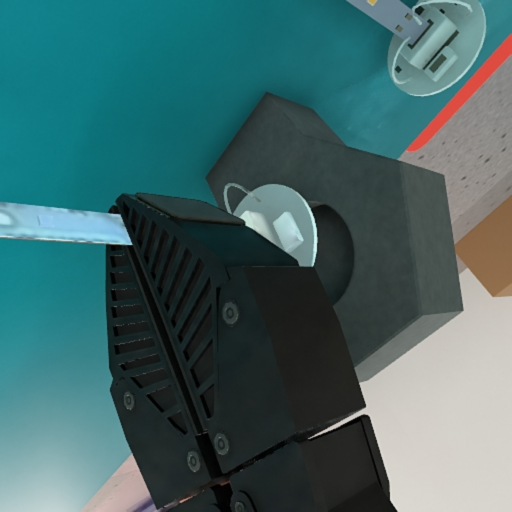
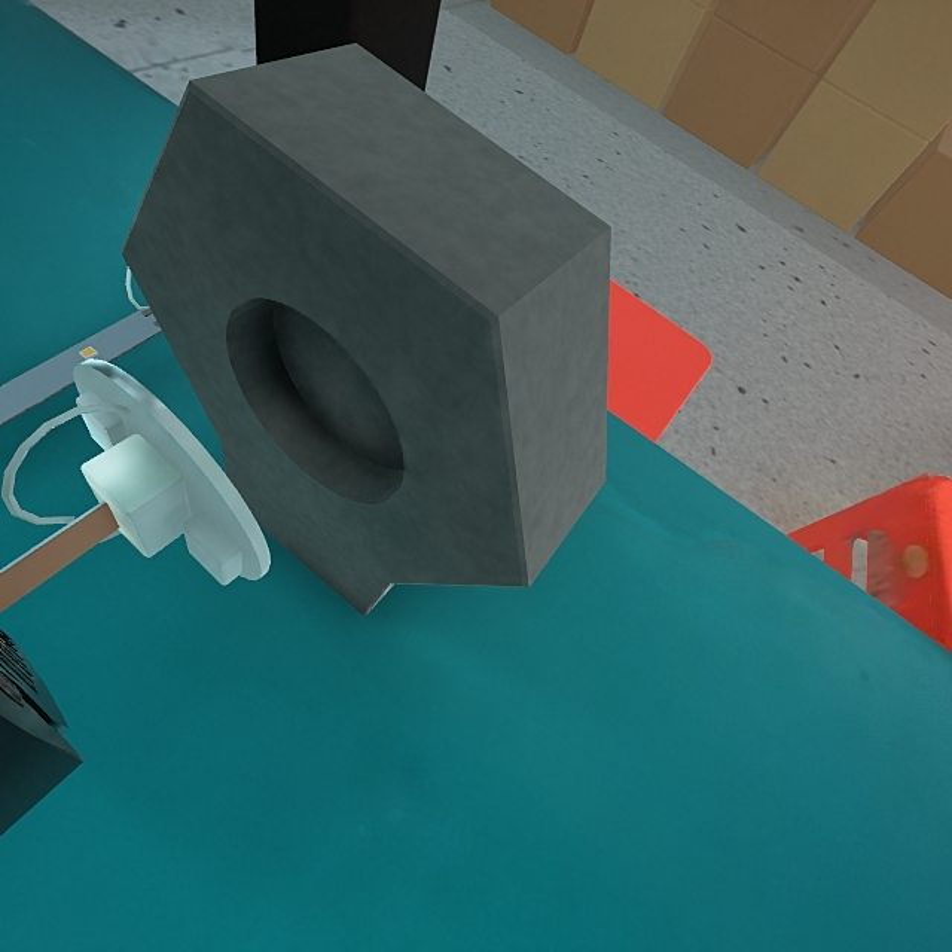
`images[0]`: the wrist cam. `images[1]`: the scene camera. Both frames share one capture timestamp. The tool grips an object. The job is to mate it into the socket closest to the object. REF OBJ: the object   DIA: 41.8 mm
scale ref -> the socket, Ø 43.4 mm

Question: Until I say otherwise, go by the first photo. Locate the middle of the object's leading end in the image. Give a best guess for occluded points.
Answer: [269, 245]
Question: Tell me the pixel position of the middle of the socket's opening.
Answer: [306, 257]
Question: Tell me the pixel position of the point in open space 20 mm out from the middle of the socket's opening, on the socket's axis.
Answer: [270, 256]
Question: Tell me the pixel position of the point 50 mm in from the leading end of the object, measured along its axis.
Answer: [145, 228]
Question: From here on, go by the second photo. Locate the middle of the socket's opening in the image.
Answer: [311, 411]
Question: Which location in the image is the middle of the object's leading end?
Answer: [181, 473]
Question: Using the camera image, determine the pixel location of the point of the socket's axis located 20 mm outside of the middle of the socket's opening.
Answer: [222, 475]
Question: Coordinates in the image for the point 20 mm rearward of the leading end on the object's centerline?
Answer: [57, 556]
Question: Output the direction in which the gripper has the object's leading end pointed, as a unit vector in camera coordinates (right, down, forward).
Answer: [0.60, -0.59, 0.54]
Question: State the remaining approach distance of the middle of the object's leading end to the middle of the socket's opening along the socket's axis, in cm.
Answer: 2.40 cm
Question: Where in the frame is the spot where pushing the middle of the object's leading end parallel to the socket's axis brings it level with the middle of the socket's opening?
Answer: [292, 398]
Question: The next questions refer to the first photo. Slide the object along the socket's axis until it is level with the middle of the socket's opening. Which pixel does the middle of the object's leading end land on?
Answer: [313, 248]
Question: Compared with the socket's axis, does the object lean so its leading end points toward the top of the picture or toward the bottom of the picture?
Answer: Down
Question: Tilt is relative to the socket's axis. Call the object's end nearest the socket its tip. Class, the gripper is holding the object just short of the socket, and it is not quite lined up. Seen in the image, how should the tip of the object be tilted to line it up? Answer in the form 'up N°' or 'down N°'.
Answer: up 2.9°
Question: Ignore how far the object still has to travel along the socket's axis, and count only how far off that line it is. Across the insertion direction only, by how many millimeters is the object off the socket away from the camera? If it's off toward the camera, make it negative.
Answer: -3.2 mm
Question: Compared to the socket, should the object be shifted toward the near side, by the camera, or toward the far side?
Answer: Toward the far side, 3.2 mm.
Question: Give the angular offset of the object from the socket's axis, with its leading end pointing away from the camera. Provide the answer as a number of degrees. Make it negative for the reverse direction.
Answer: 0.1
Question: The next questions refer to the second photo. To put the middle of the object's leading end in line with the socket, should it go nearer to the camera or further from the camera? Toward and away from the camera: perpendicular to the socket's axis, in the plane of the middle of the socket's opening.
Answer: Nearer
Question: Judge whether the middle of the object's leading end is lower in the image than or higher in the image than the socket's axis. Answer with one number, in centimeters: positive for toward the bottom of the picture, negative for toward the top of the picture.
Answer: -0.40
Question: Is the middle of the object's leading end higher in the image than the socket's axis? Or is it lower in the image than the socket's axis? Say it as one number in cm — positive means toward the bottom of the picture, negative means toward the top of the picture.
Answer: -0.40
